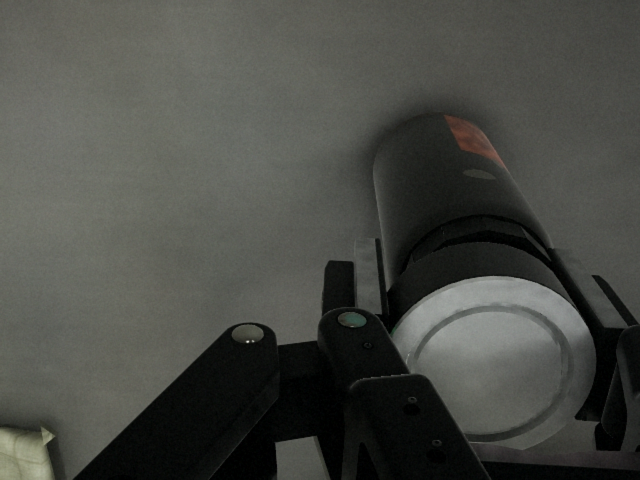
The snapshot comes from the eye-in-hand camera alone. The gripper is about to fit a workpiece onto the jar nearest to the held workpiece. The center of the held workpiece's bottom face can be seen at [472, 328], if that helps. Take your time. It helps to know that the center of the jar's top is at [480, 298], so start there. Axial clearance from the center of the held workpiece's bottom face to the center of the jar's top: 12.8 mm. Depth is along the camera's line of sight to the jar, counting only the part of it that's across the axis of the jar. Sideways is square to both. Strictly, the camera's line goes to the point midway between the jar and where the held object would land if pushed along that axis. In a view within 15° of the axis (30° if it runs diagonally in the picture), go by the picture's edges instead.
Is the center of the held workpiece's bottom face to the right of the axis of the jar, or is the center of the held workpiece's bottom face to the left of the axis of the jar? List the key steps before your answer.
Leading end at [472, 328], jar at [480, 298]
Gap along the axis ≈ 12.8 mm
Pushed straight on, it lands at [461, 296]
Its miss has a component of 17.3 px to the left
Scale that way ≈ 4.38 px/mm
Offset = 17.3 / 4.38 = 3.9 mm
So: left
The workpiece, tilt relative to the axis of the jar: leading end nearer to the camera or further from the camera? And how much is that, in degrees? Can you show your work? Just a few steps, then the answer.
Leading end at [472, 328]
10 mm back along its center line: [481, 355]
If it were straight, that would be at [481, 357]
The difference has a component of 2.3 px nearer to the camera
At about 3.96 px/mm, that's 2.3 / 3.96 = 0.6 mm
Its rear end leans asin(0.6 / 10) = 3° that way, so its leading end points further from the camera
So: further, 3°
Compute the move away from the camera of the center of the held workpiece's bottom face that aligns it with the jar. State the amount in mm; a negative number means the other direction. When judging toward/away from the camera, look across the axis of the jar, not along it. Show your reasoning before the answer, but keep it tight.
Leading end at [472, 328], jar at [480, 298]
Gap along the axis ≈ 12.8 mm
Pushed straight on, it lands at [461, 296]
Its miss has a component of 7.5 px nearer to the camera
Scale that way ≈ 3.6 px/mm
Offset = 7.5 / 3.6 = 2.1 mm
So: 2.1
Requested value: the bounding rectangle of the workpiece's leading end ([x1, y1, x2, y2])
[376, 241, 569, 406]
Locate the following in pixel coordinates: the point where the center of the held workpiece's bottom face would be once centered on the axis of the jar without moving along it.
[492, 330]
